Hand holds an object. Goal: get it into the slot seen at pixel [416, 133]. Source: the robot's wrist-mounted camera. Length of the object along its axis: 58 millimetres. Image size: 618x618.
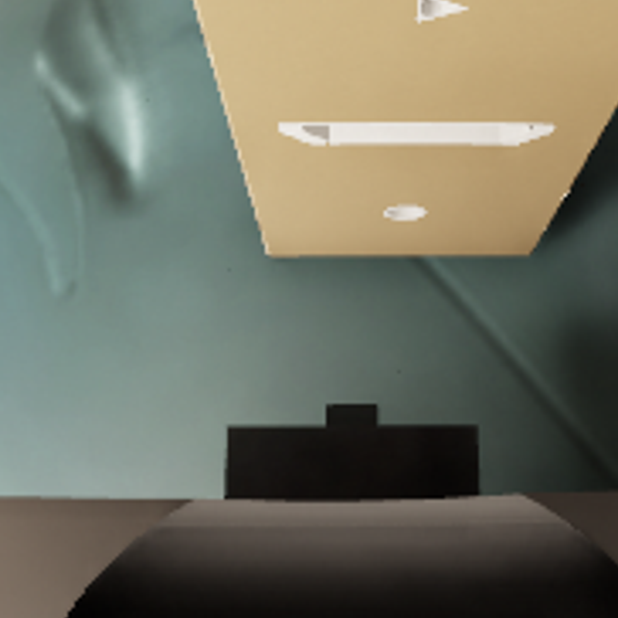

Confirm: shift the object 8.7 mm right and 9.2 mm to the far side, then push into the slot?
No. Swing the object's back end 10° to the far side, pivoting on its leading end. Then make that move, and push it straight in.
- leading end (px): [352, 406]
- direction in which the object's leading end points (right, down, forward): [0.01, -0.94, 0.34]
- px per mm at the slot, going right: 7.4
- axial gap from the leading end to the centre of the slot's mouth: 38.3 mm
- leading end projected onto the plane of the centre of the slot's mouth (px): [349, 105]
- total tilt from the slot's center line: 10°
